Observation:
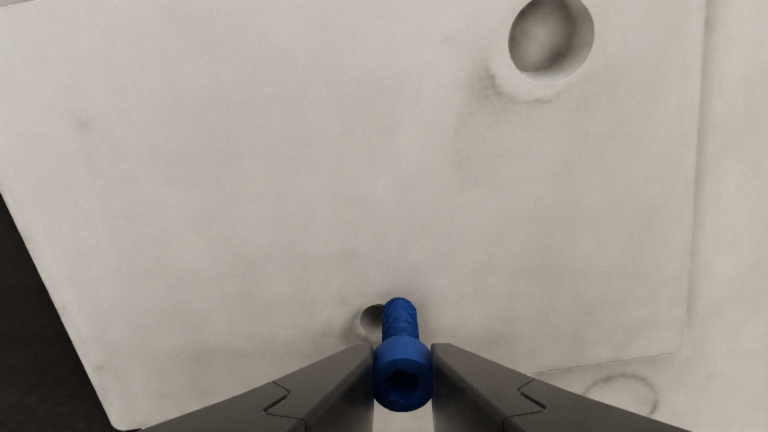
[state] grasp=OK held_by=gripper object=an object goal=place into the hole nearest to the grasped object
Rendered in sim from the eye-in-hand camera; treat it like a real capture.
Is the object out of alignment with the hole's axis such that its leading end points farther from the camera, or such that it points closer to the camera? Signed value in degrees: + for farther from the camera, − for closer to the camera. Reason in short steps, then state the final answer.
Leading end at x=399, y=312
20 mm back along its center line: x=401, y=361
If it were straight, that would be at x=403, y=366
The difference has a component of 5.2 px closer to the camera
At about 3.94 px/mm, that's 5.2 / 3.94 = 1.3 mm
Its tail end leans asin(1.3 / 20) = 4° that way, so its leading end points farther from the camera
Answer: 4
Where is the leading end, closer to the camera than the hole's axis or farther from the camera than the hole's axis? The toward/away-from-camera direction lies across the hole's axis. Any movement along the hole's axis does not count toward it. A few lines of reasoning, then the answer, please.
Leading end at x=399, y=312, hole at x=378, y=320
Gap along the axis ≈ 1.5 mm
Pushed straight in, it lands at x=399, y=308
Its miss has a component of 10.9 px closer to the camera
Scale that way ≈ 3.48 px/mm
Offset = 10.9 / 3.48 = 3.1 mm
Answer: Closer
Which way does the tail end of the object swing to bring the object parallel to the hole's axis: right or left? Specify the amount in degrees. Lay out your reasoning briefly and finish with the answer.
Leading end at x=399, y=312
20 mm back along its center line: x=401, y=361
If it were straight, that would be at x=403, y=366
The difference has a component of 1.2 px left
At about 4.87 px/mm, that's 1.2 / 4.87 = 0.2 mm
Its tail end leans asin(0.2 / 20) = 1° that way, so its leading end points right
Answer: 1 deg right
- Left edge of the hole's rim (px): x=360, y=321
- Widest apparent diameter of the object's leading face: 34 px
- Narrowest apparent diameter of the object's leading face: 30 px
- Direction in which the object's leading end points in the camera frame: [0.00, -0.34, 0.94]
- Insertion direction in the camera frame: [-0.01, -0.40, 0.92]
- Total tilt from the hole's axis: 4 deg
